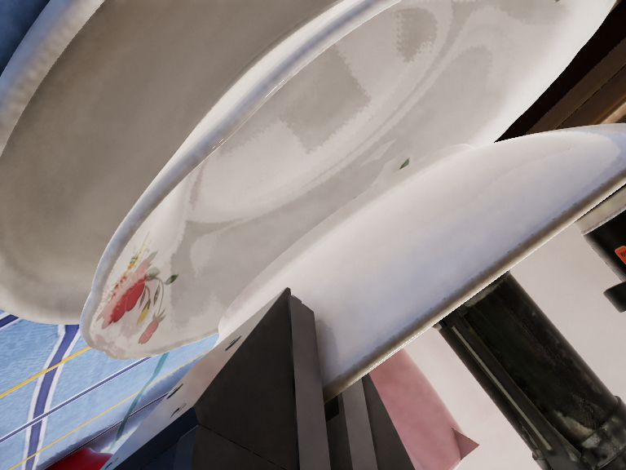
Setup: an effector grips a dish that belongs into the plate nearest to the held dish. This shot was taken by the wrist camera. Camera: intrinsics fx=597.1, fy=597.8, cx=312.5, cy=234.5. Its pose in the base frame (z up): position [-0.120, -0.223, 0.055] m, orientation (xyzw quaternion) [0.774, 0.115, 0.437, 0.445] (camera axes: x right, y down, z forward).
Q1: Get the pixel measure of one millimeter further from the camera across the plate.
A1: 0.8
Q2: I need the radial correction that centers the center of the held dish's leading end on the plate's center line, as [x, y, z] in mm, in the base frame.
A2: [2.7, 18.3, 0.0]
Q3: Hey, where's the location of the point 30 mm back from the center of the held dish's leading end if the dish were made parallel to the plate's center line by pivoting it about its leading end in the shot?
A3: [406, 325]
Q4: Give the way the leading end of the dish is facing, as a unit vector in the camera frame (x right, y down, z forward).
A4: [-0.57, -0.79, 0.22]
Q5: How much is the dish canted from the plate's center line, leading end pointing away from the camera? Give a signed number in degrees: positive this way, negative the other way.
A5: 0
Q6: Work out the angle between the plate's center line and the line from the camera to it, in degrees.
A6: 76 degrees
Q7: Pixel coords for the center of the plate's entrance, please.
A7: [370, 183]
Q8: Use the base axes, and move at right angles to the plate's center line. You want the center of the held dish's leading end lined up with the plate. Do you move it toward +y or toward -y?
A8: +y
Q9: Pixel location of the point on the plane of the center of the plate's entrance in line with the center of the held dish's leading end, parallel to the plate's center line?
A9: [329, 221]
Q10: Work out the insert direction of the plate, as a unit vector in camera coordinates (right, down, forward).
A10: [-0.57, -0.79, 0.22]
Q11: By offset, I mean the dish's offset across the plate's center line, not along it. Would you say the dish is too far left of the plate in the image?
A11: Yes
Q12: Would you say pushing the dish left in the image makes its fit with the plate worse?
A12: Yes
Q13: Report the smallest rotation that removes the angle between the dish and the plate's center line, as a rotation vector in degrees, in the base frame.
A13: [0, 0, 0]
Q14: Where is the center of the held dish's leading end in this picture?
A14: [347, 245]
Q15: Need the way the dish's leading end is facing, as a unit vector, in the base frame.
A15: [0.00, 0.00, -1.00]
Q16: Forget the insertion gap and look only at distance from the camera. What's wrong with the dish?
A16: Too far from the camera.
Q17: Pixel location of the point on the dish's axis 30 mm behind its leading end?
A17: [406, 325]
